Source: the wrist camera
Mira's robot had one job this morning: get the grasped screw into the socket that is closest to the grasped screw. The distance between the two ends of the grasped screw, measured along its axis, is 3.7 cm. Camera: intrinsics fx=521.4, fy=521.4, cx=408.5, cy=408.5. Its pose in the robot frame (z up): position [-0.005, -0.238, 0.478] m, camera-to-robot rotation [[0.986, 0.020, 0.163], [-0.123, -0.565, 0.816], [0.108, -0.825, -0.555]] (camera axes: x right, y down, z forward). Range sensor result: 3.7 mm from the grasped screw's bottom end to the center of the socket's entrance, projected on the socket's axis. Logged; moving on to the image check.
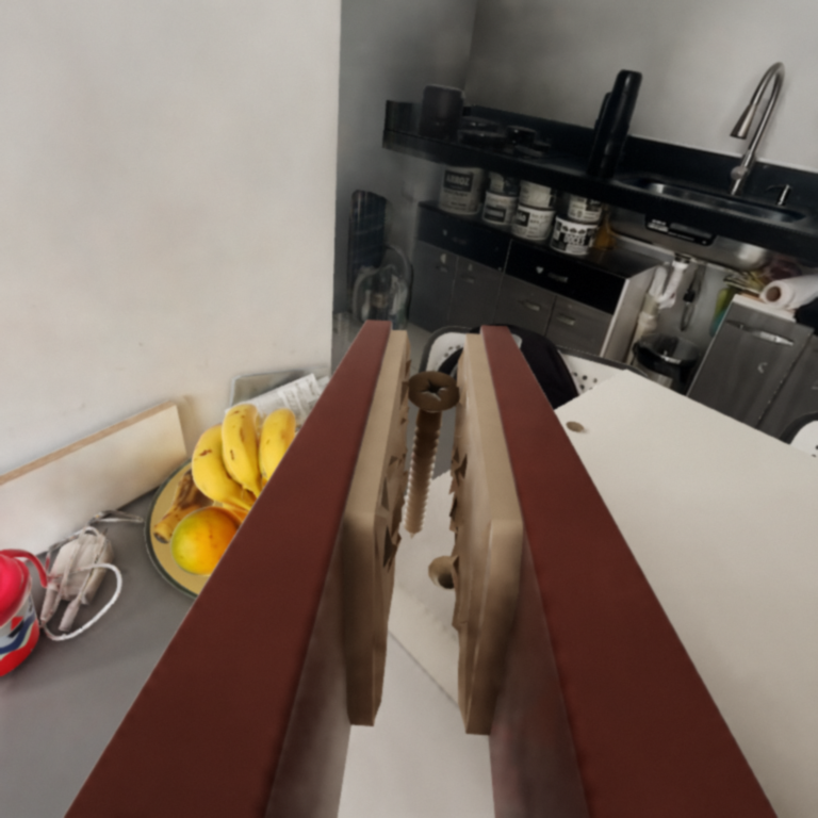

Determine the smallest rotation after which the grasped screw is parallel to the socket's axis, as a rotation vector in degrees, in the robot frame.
[-11, 3, 0]

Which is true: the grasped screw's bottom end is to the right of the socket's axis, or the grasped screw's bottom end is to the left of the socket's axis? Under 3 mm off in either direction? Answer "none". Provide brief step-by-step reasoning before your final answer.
Lower end at (411, 539), socket at (449, 572)
Gap along the axis ≈ 3.7 mm
Pushed straight in, it lands at (409, 553)
Its miss has a component of 43.7 px to the left
Scale that way ≈ 5.59 px/mm
Offset = 43.7 / 5.59 = 7.8 mm
So: left

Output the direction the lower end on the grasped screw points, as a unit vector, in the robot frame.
[0.05, 0.18, -0.98]

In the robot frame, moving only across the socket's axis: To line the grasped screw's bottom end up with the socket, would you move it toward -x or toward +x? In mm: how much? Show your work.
Move to the right ≈ 7.8 mm, along [0.95, -0.31, 0.00]
Move further from the camera ≈ -2.4 mm, along [0.31, 0.95, 0.00]
x: 7.8 × 0.95 + -2.4 × 0.31 = 6.7 mm
So: +x, 6.7 mm

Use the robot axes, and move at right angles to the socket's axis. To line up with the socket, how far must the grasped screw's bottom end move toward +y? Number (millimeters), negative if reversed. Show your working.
Move to the right ≈ 7.8 mm, along [0.95, -0.31, 0.00]
Move further from the camera ≈ -2.4 mm, along [0.31, 0.95, 0.00]
y: 7.8 × -0.31 + -2.4 × 0.95 = -4.7 mm
So: -4.7

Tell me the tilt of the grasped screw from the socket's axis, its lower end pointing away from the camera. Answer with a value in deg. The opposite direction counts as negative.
11

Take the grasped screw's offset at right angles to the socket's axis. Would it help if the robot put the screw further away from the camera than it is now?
No

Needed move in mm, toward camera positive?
2.4 mm

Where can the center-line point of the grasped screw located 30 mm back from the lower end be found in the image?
(428, 423)

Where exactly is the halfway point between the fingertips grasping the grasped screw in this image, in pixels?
(431, 406)

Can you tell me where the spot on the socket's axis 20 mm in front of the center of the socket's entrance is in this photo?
(469, 489)

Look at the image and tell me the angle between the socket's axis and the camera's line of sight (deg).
40 degrees

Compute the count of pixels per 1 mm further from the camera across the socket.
4.5

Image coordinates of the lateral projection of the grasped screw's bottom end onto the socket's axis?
(452, 559)

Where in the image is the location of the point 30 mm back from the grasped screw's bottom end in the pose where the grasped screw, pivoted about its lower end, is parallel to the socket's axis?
(433, 398)
